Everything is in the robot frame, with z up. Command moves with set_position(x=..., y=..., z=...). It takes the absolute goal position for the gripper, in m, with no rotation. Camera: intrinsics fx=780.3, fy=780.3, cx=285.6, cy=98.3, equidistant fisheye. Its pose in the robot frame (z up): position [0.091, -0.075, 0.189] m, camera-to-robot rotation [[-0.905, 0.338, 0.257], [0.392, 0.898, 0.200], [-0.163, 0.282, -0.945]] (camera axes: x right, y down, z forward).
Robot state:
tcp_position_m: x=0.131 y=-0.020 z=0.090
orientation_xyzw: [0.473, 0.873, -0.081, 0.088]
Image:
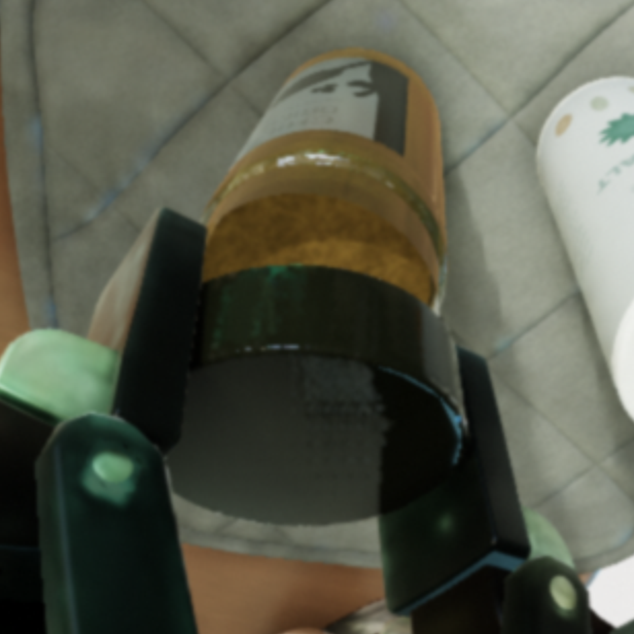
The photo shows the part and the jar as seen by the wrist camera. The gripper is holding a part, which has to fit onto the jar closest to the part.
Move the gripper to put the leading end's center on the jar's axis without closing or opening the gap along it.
set_position(x=0.130, y=-0.023, z=0.090)
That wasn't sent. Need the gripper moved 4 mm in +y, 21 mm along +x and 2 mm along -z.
set_position(x=0.152, y=-0.016, z=0.088)
